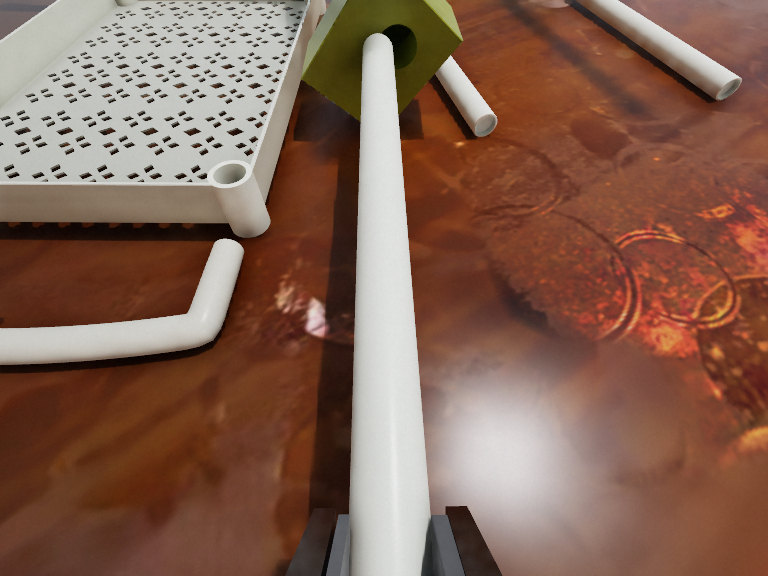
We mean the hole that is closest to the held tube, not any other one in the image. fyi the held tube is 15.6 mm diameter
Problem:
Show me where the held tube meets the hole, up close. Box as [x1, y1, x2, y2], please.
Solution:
[330, 0, 450, 120]
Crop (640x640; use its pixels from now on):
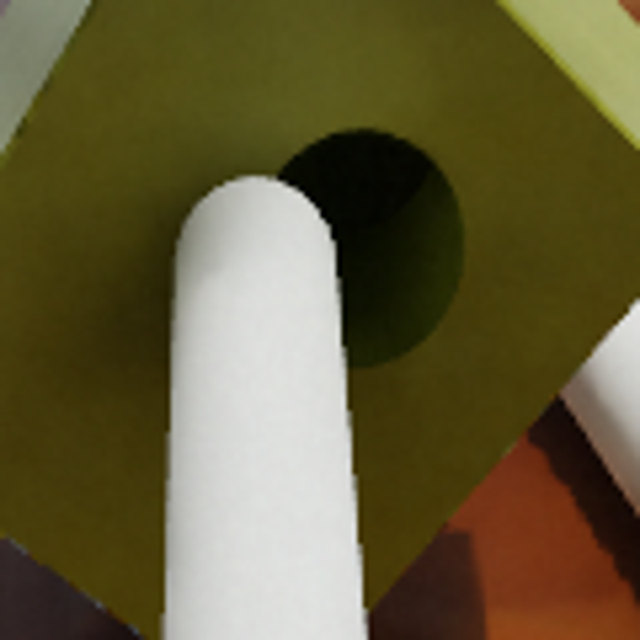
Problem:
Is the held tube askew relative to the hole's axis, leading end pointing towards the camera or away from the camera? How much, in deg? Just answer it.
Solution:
away, 1 degree
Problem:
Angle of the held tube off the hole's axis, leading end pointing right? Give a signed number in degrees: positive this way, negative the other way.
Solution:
0
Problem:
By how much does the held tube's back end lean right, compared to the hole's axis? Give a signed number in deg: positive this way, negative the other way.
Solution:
0
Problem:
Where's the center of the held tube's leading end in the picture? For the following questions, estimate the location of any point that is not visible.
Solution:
(255, 269)
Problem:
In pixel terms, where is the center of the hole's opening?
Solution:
(357, 254)
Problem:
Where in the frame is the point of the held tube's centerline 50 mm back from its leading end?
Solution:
(262, 533)
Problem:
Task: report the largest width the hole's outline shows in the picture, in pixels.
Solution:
240 px
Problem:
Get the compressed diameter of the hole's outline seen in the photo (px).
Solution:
213 px
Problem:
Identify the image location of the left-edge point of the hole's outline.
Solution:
(251, 266)
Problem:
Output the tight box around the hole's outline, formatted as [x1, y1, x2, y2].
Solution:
[250, 129, 465, 369]
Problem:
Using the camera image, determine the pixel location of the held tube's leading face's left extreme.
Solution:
(175, 277)
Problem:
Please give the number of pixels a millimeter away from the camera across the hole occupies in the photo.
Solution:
11.3
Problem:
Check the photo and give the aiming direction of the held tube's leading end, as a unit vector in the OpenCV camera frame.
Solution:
[-0.02, -0.82, 0.58]
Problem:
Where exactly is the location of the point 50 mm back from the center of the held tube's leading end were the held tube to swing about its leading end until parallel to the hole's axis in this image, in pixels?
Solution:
(266, 540)
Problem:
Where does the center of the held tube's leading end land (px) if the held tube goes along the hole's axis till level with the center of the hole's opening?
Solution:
(254, 259)
